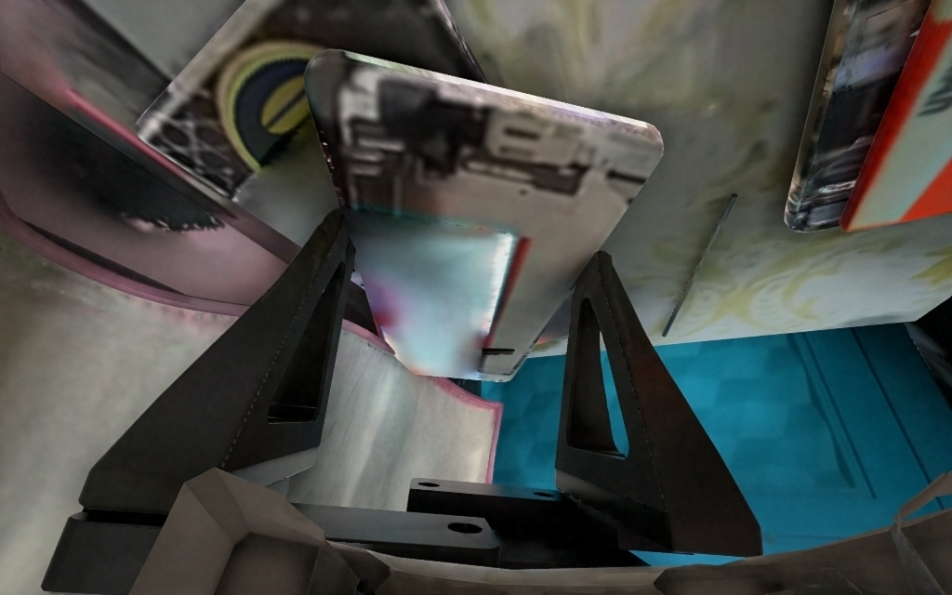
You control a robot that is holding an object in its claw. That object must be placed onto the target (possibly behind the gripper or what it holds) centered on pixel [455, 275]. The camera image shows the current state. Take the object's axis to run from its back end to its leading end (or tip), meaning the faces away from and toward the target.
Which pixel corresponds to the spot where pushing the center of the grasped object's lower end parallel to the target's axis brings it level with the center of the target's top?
x=460, y=265
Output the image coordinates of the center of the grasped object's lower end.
x=458, y=294
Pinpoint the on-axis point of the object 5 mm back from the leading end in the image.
x=457, y=305
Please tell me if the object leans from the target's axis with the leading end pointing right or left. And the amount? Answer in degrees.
right, 1°
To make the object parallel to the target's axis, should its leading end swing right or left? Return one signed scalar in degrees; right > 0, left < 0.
-1
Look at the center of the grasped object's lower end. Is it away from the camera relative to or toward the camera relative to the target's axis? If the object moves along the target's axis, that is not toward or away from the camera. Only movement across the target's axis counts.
toward
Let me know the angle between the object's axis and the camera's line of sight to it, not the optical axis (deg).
57°
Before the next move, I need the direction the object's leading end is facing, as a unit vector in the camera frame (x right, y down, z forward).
[0.04, -0.84, 0.54]
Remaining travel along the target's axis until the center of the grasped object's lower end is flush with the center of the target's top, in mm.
13.9 mm
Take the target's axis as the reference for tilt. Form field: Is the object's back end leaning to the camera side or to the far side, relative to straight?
The back end leans 4° to the camera side.
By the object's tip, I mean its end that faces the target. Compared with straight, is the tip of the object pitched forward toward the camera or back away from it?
The tip is pitched back away from the camera.
